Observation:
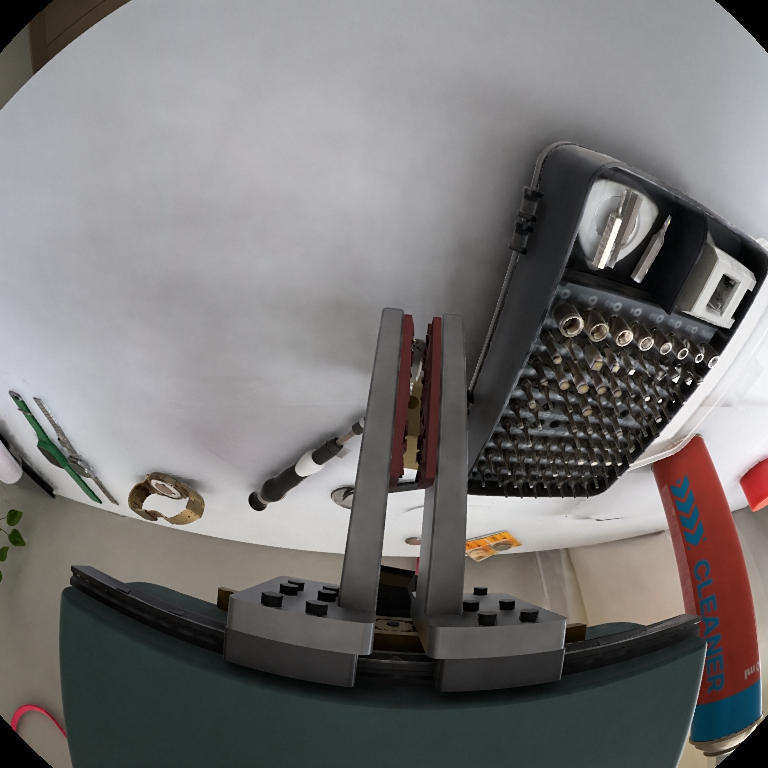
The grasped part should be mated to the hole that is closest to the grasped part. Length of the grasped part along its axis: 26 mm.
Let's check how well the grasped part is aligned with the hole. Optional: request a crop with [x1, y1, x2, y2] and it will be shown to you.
[340, 320, 450, 430]
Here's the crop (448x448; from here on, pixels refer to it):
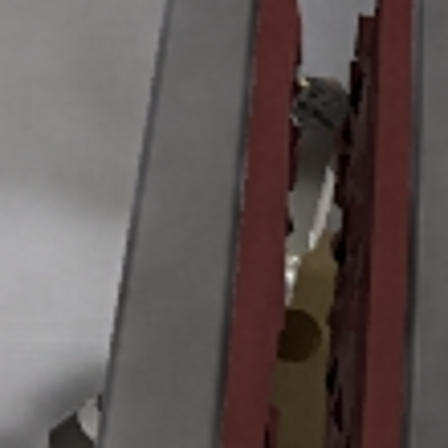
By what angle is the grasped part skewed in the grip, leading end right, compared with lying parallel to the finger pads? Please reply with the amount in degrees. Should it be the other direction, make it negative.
-1
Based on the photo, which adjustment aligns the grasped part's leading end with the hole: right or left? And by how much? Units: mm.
2 mm right
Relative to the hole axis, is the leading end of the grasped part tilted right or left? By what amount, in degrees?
3° right
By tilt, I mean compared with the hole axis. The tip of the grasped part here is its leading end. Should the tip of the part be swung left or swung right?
It should be swung left.
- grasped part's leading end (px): (279, 289)
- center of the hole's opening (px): (292, 335)
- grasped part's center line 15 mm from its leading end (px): (301, 189)
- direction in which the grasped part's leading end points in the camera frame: [-0.05, 0.50, 0.87]
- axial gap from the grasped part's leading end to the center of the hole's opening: 8 mm
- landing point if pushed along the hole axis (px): (264, 331)
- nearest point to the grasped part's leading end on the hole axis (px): (308, 293)
